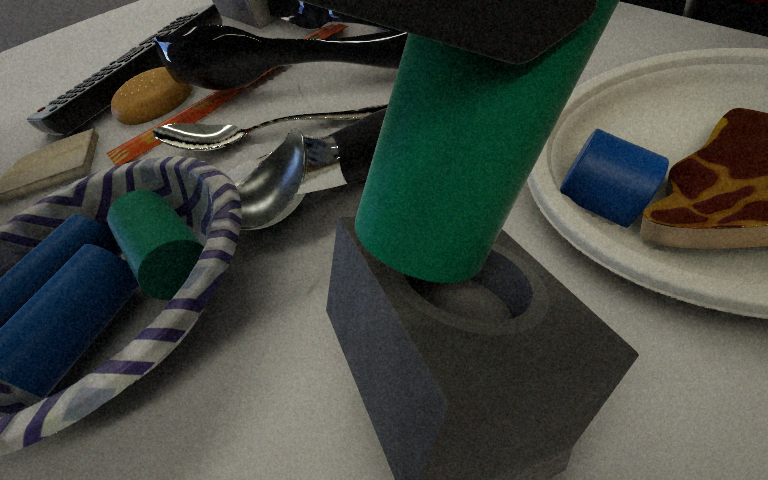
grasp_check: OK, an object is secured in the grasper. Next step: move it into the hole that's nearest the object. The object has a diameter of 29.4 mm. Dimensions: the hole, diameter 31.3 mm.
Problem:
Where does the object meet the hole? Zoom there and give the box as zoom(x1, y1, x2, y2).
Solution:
zoom(140, 0, 610, 470)
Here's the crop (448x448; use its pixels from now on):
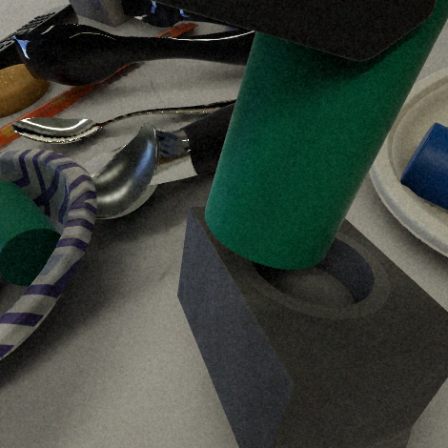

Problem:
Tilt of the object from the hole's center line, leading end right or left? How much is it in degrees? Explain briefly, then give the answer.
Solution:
Leading end at (265, 228)
30 mm back along its center line: (315, 102)
If it were straight, that would be at (299, 98)
The difference has a component of 16.6 px right
At about 5.25 px/mm, that's 16.6 / 5.25 = 3.2 mm
Its rear end leans asin(3.2 / 30) = 6° that way, so its leading end points left
So: left, 6°

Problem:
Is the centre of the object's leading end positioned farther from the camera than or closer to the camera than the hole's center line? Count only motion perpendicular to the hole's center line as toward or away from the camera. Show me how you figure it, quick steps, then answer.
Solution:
Leading end at (265, 228), hole at (311, 261)
Gap along the axis ≈ 8.2 mm
Pushed straight in, it lands at (258, 256)
Its miss has a component of 11.1 px closer to the camera
Scale that way ≈ 2.32 px/mm
Offset = 11.1 / 2.32 = 4.8 mm
So: closer
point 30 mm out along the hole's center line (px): (351, 147)
